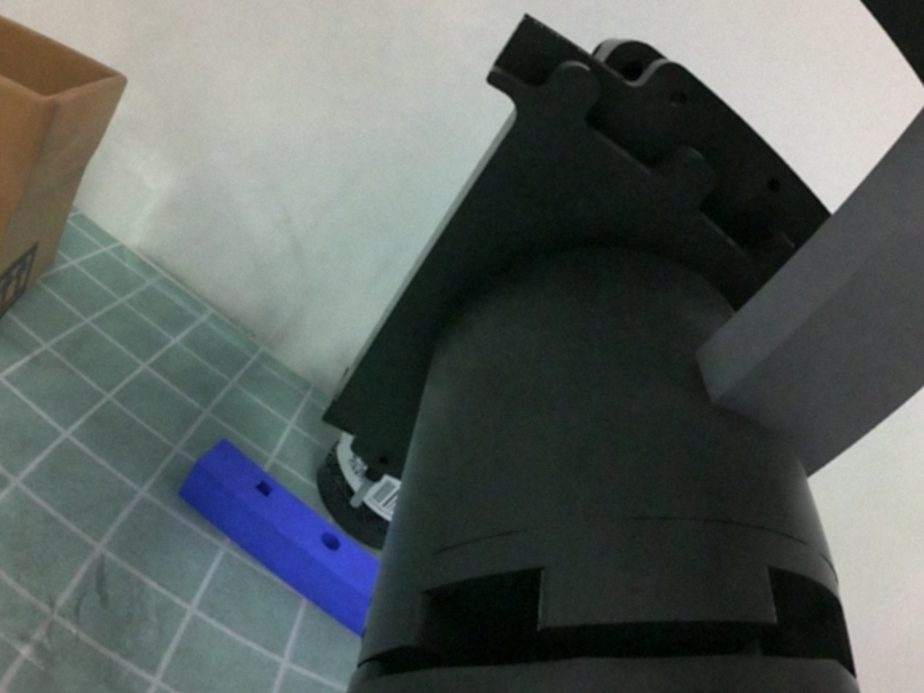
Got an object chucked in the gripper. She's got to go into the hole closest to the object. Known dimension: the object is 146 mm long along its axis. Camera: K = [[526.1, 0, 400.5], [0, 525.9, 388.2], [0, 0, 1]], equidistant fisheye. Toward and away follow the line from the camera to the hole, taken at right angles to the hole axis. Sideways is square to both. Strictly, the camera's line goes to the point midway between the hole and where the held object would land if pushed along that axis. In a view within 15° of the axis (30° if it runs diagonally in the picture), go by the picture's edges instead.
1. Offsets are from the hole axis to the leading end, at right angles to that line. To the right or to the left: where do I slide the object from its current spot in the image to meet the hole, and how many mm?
To the right, 4.1 mm
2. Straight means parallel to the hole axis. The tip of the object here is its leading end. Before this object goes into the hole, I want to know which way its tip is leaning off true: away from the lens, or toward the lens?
Toward the lens
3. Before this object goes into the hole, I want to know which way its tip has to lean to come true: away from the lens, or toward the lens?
Away from the lens
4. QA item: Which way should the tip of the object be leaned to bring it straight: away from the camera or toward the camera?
The tip should be leaned 5° away from the camera.
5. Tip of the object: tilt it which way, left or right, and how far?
9° to the left
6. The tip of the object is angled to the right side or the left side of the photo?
It is angled to the right side.
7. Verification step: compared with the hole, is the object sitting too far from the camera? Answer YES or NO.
NO
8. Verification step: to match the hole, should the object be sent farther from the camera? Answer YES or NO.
YES
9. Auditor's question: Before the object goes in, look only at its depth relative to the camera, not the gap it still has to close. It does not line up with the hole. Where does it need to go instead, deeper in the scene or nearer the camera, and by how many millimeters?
Deeper in the scene, 5.7 mm
